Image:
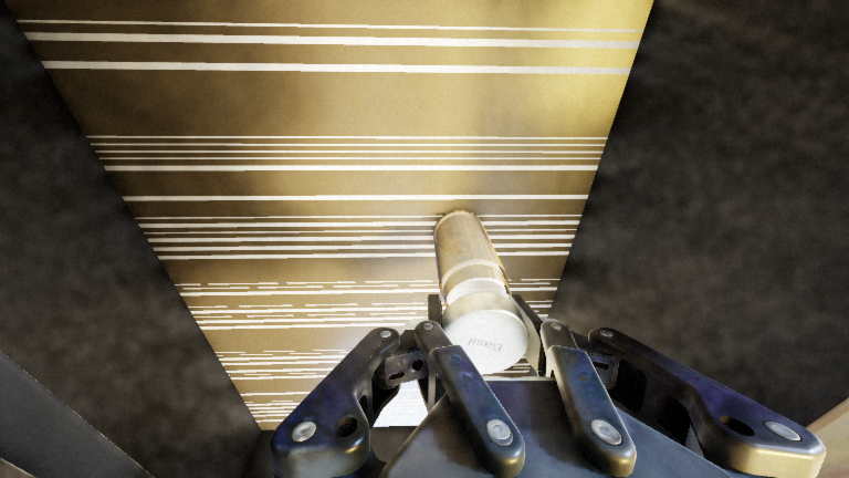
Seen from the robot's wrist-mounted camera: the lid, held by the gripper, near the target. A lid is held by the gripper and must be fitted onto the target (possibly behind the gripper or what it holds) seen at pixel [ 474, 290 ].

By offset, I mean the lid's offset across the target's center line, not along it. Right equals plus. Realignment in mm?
2 mm
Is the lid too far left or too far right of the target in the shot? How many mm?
Left, 2 mm
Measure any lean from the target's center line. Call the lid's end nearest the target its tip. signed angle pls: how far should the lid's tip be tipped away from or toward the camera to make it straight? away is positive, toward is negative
-6°
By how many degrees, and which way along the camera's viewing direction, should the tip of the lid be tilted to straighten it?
6° toward the camera
